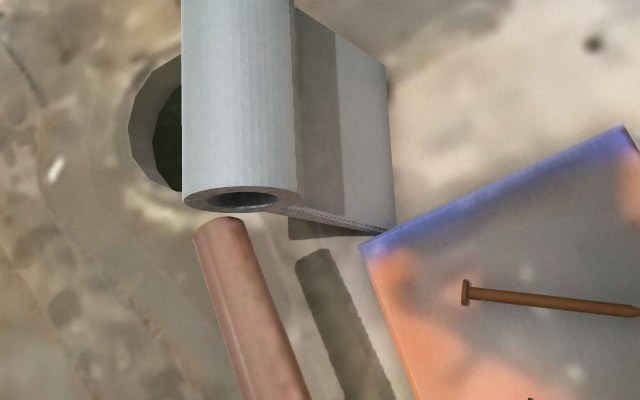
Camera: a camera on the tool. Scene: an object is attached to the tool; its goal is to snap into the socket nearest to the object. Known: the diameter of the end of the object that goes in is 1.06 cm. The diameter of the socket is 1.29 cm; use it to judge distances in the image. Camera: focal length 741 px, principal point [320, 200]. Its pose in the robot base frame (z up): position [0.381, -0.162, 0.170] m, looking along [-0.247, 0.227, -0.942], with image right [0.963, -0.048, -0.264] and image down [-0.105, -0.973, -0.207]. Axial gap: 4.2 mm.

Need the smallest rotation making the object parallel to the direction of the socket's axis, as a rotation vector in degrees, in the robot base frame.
[6, 0, -21]
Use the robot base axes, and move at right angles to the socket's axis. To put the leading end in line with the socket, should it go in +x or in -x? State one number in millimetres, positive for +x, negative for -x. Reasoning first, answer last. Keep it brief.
Move right ≈ 4.8 mm, along [0.93, 0.00, -0.37]
Move away from the camera ≈ -2.8 mm, along [-0.37, 0.00, -0.93]
x: 4.8 × 0.93 + -2.8 × -0.37 = 5.5 mm
Answer: +5.5
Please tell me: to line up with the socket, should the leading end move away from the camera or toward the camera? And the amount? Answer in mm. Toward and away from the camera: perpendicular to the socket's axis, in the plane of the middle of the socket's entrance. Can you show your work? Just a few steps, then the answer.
Leading end at [216, 226], socket at [243, 200]
Gap along the axis ≈ 4.2 mm
Pushed straight in, it lands at [216, 204]
Its miss has a component of 3.5 px away from the camera
Scale that way ≈ 1.25 px/mm
Offset = 3.5 / 1.25 = 2.8 mm
Answer: Toward, 2.8 mm
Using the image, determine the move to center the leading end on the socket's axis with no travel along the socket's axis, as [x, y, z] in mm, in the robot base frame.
[5.5, 0.0, 0.8]
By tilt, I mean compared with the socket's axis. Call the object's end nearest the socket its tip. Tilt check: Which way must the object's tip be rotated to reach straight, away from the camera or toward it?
The tip must be rotated 14° toward the camera.
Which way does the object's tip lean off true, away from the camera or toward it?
Away
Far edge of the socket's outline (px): [242, 208]
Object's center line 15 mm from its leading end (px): [242, 301]
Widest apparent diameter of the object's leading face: 54 px
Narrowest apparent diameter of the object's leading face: 22 px
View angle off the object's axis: 66 degrees
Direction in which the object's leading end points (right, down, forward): [-0.36, -0.85, 0.40]
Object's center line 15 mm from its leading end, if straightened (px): [218, 309]
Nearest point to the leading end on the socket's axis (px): [243, 223]
